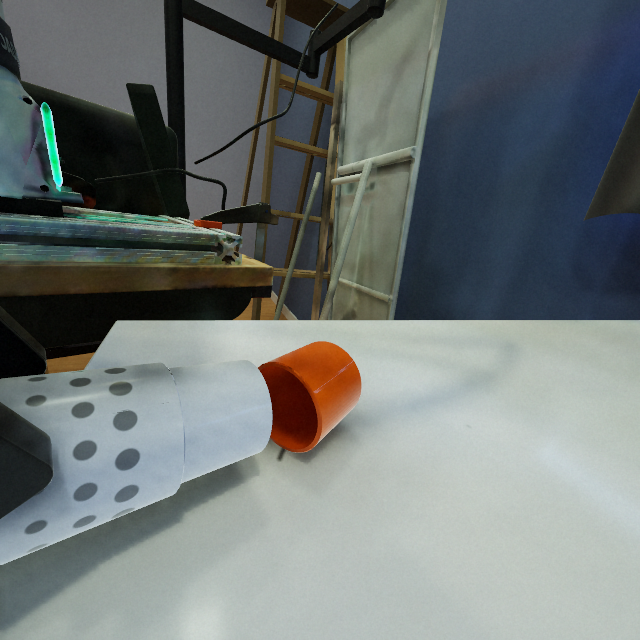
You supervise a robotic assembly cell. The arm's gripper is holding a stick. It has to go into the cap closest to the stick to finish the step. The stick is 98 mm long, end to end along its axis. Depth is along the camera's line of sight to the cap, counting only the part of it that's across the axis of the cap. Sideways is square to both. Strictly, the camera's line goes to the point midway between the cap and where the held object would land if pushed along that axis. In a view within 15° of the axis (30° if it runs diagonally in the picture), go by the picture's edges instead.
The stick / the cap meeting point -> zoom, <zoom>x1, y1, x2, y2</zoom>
<zoom>70, 260, 420, 610</zoom>
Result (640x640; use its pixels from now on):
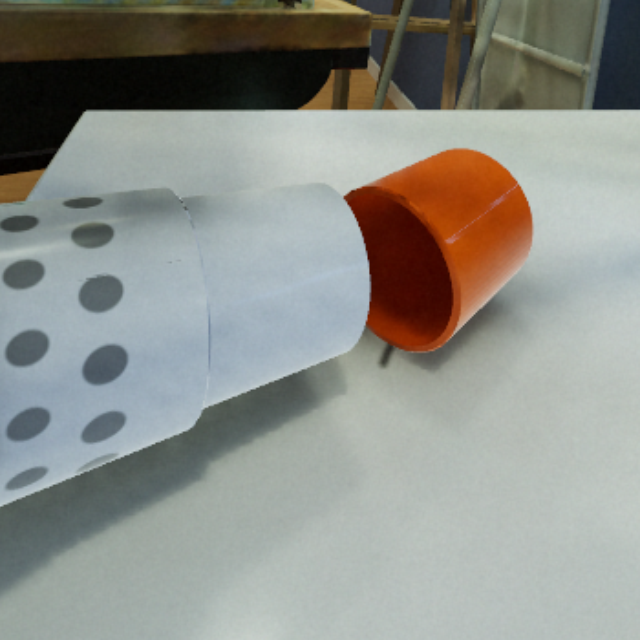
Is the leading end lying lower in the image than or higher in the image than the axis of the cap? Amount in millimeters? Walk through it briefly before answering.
Leading end at (322, 266), cap at (387, 270)
Gap along the axis ≈ 9.5 mm
Pushed straight in, it lands at (370, 238)
Its miss has a component of 36.1 px up in the image
Scale that way ≈ 6.55 px/mm
Offset = 36.1 / 6.55 = 5.5 mm
So: 5.5 mm higher
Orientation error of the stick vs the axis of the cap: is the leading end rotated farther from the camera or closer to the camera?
Closer
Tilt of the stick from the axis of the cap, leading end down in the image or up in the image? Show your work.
Leading end at (322, 266)
30 mm back along its center line: (51, 332)
If it were straight, that would be at (73, 408)
The difference has a component of 79.8 px up in the image
At about 10.36 px/mm, that's 79.8 / 10.36 = 7.7 mm
Its rear end leans asin(7.7 / 30) = 15° that way, so its leading end points down in the image
So: Down
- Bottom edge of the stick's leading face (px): (345, 352)
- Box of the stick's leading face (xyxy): [285, 182, 369, 354]
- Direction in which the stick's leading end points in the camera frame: [0.72, -0.01, 0.69]
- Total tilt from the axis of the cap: 15°
